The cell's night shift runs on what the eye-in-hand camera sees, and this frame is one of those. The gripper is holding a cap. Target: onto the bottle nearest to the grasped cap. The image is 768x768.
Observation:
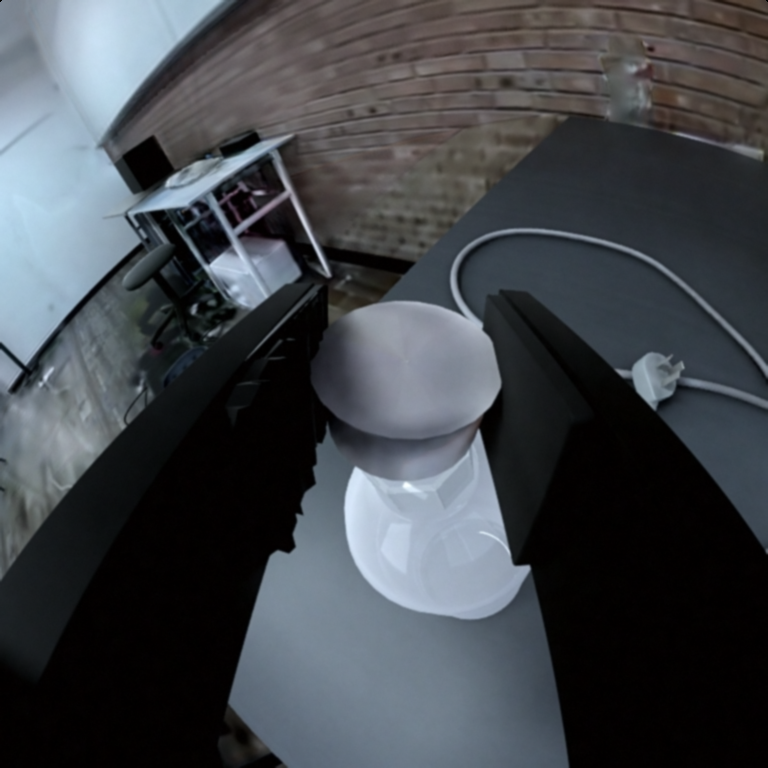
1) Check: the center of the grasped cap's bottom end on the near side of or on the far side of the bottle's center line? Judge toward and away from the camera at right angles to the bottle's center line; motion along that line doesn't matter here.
far side

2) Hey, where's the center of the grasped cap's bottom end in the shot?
(403, 414)

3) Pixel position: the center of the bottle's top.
(411, 439)

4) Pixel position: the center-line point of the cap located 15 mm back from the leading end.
(406, 363)

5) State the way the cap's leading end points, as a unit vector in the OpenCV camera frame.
[0.00, 0.67, 0.74]

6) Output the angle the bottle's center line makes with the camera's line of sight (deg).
31°

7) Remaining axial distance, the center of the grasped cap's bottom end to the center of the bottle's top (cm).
0.57 cm

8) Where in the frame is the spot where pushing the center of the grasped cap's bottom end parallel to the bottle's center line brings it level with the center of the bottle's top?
(409, 427)
